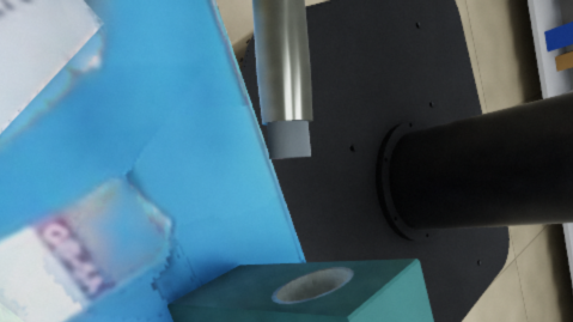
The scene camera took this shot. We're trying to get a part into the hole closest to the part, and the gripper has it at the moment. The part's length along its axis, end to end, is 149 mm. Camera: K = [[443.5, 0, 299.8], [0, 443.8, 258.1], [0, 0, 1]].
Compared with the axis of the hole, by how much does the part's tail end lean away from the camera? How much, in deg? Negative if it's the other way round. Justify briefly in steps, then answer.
If it were straight, the part would be seen about 88° from end-on
It's seen about 91° from end-on
Its tail end leans 91 - 88 = 3° away from the camera, so its leading end points towards the camera
So: 3
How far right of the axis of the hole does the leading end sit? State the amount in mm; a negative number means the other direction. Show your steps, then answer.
Leading end at [290, 157], hole at [312, 284]
Gap along the axis ≈ 24.8 mm
Pushed straight in, it lands at [328, 284]
Its miss has a component of 15.1 px right
Scale that way ≈ 5.12 px/mm
Offset = 15.1 / 5.12 = 2.9 mm
So: 2.9
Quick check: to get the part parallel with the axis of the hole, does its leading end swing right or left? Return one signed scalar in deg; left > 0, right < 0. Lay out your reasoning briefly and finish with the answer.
Leading end at [290, 157]
20 mm back along its center line: [281, 36]
If it were straight, that would be at [255, 39]
The difference has a component of 26.3 px right
At about 5.98 px/mm, that's 26.3 / 5.98 = 4.4 mm
Its tail end leans asin(4.4 / 20) = 13° that way, so its leading end points left
So: -13
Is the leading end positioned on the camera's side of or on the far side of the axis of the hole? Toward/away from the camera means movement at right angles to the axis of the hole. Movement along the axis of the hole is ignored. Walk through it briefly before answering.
Leading end at [290, 157], hole at [312, 284]
Gap along the axis ≈ 24.8 mm
Pushed straight in, it lands at [328, 284]
Its miss has a component of 4.9 px towards the camera
Scale that way ≈ 1.65 px/mm
Offset = 4.9 / 1.65 = 3.0 mm
So: Camera's side
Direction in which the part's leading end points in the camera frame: [0.07, 0.98, 0.20]
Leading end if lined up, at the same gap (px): [274, 161]
